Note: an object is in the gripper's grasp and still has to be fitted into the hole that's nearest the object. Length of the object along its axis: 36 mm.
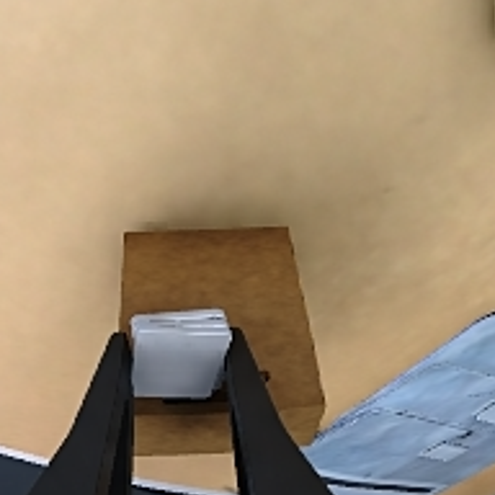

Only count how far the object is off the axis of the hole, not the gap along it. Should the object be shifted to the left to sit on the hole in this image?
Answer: No

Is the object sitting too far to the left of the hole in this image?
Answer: Yes

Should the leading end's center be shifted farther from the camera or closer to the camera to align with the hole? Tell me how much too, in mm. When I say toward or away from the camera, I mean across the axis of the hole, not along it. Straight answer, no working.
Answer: Farther, 0.7 mm

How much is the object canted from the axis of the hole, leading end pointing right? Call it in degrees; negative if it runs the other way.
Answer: -1

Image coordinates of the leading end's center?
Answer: (181, 389)

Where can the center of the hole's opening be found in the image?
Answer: (217, 387)

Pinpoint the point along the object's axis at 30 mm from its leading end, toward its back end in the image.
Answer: (180, 332)

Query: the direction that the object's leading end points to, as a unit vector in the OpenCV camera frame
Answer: [-0.01, 0.76, 0.65]

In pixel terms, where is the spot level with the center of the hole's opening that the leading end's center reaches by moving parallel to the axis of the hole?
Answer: (181, 389)

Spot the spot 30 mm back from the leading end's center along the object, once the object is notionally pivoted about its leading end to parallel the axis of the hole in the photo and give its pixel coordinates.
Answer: (178, 325)
